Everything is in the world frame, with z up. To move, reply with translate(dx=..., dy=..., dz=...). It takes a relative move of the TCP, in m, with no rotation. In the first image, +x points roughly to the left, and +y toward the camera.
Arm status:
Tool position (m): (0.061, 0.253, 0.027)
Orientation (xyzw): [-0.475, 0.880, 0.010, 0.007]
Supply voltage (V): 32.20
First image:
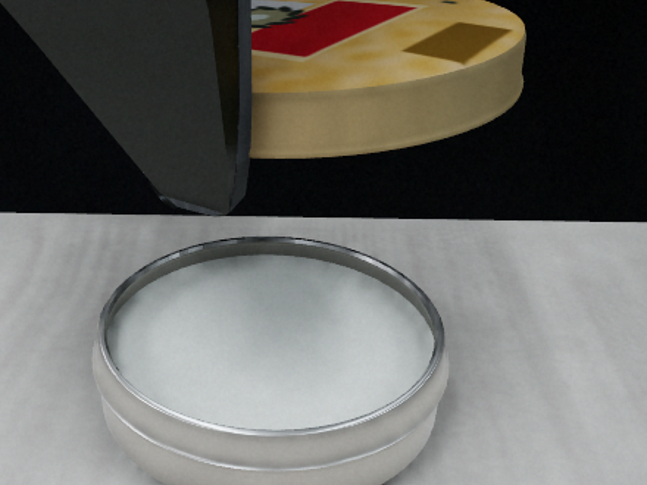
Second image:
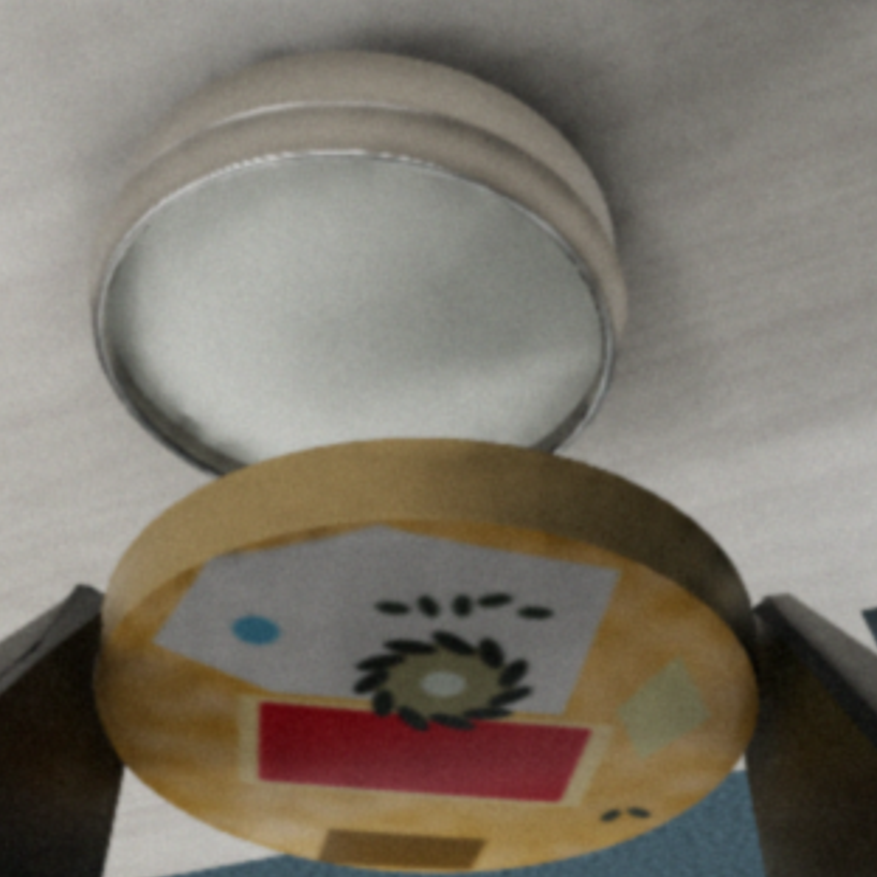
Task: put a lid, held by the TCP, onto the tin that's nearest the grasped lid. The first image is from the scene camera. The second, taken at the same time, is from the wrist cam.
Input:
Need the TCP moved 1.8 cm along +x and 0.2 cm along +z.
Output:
translate(dx=0.018, dy=0.000, dz=0.002)
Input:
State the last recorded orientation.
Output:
[-0.475, 0.880, 0.010, 0.007]
